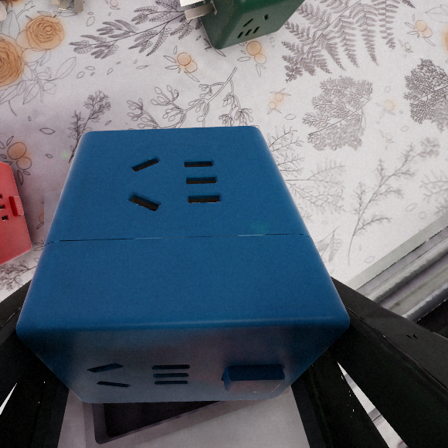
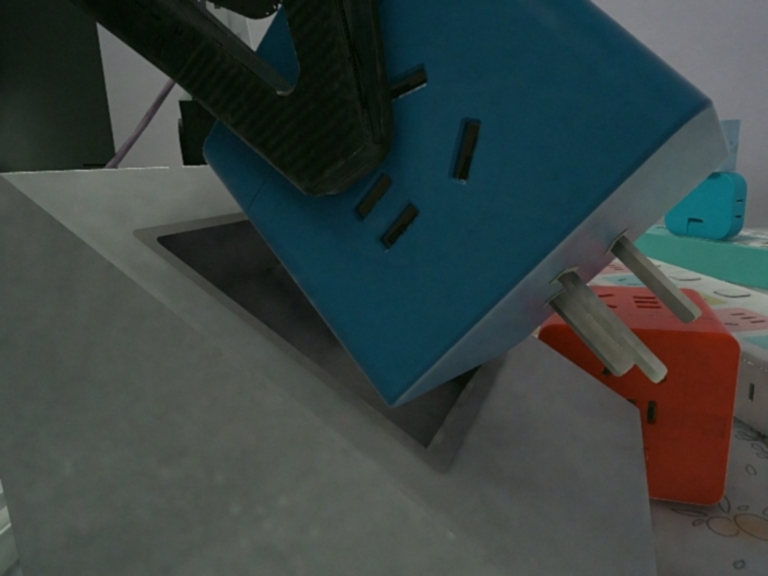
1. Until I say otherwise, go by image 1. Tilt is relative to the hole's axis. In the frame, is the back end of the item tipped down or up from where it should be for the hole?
up
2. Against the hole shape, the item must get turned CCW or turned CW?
CCW
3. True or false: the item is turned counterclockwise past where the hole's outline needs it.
False
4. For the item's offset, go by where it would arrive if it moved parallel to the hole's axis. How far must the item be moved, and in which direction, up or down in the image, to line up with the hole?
1.2 mm down
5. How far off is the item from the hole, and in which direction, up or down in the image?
1.2 mm up
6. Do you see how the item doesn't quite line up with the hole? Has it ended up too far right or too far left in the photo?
It's ended up too far right.
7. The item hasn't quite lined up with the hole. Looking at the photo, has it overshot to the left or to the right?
It has overshot to the right.
